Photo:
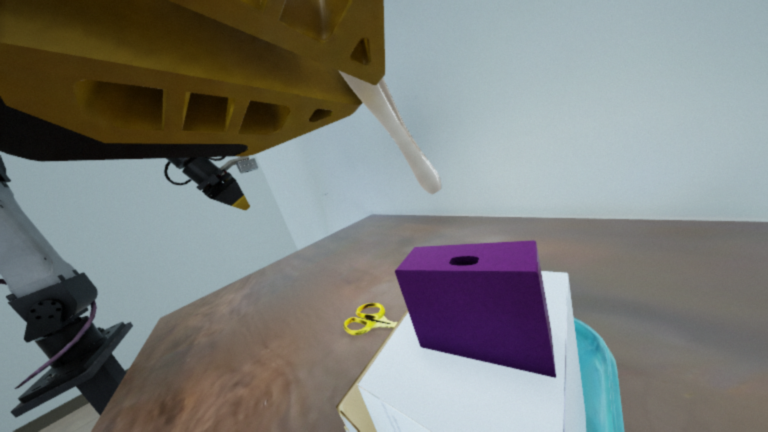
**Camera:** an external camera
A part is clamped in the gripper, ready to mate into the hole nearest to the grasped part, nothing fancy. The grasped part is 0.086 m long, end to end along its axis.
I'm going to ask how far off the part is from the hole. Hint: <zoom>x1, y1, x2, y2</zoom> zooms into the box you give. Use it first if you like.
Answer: <zoom>340, 100, 580, 340</zoom>
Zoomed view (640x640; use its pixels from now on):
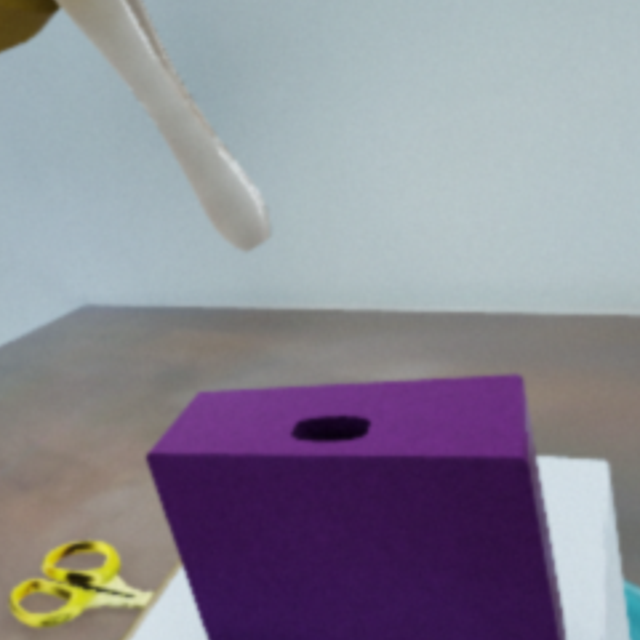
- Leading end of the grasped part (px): (258, 245)
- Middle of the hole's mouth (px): (329, 428)
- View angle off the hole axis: 61°
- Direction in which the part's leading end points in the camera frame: [0.53, 0.85, -0.01]
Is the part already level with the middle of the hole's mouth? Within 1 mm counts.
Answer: No
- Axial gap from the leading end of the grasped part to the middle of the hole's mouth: 26.2 mm
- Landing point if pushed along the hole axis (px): (312, 448)
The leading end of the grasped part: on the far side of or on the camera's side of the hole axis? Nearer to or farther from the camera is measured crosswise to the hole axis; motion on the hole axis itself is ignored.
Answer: Camera's side
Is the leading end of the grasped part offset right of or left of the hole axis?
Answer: Left
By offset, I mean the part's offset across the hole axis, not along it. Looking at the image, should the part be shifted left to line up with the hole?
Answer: No
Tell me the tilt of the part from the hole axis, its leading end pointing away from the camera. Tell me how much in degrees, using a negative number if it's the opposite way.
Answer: -10
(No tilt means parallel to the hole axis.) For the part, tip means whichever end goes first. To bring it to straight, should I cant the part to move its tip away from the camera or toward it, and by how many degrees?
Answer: Tip away from the camera, 10°
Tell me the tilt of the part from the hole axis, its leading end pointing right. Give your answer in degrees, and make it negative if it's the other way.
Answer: +17
